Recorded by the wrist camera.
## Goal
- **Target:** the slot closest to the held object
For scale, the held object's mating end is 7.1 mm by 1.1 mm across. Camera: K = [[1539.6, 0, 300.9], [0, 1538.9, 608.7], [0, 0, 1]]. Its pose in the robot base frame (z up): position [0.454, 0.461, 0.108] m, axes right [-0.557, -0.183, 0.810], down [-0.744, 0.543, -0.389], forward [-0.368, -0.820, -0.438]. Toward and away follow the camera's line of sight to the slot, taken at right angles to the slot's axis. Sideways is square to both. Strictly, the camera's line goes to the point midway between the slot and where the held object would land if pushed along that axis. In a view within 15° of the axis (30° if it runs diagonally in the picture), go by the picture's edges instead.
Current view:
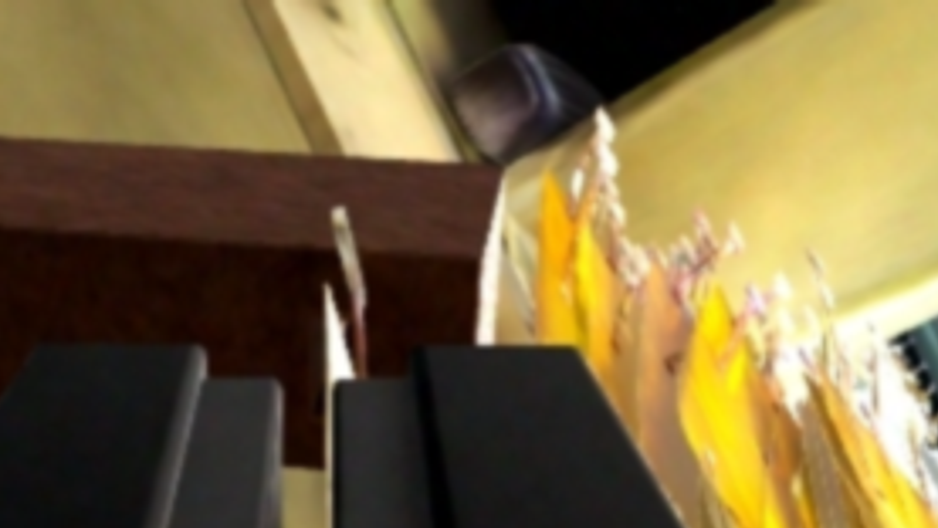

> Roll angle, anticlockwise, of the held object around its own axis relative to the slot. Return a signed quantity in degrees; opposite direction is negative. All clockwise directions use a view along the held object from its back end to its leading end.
15
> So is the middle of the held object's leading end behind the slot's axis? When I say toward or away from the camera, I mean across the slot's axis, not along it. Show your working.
Leading end at (347, 244), slot at (332, 369)
Gap along the axis ≈ 1.1 mm
Pushed straight in, it lands at (349, 240)
Its miss has a component of 125.3 px toward the viewer
Scale that way ≈ 10.0 px/mm
Offset = 125.3 / 10.0 = 12.5 mm
Final answer: No
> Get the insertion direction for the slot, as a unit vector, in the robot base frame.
[0.00, -1.00, 0.00]
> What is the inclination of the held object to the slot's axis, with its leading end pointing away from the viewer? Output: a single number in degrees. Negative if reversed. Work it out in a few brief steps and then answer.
Leading end at (347, 244)
20 mm back along its center line: (353, 332)
If it were straight, that would be at (307, 332)
The difference has a component of 16.1 px toward the viewer
At about 11.61 px/mm, that's 16.1 / 11.61 = 1.4 mm
Its back end leans asin(1.4 / 20) = 4° that way, so its leading end points away from the viewer
Final answer: 4
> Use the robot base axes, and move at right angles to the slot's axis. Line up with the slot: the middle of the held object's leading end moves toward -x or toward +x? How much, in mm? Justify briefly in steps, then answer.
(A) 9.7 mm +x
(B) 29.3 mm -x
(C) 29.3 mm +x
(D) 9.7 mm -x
Move to the right ≈ 3.2 mm, along [-0.82, 0.00, 0.57]
Move away from the viewer ≈ 12.5 mm, along [-0.57, 0.00, -0.82]
x: 3.2 × -0.82 + 12.5 × -0.57 = -9.7 mm
Final answer: D
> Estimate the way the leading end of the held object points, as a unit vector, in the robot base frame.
[0.10, -0.98, -0.15]
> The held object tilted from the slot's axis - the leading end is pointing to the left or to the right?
Left
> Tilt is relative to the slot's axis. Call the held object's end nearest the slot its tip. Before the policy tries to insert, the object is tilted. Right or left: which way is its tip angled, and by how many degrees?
Left, 9 degrees
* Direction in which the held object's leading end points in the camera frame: [0.00, -0.55, 0.84]
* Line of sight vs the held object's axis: 20°
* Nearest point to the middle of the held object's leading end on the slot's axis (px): (330, 373)
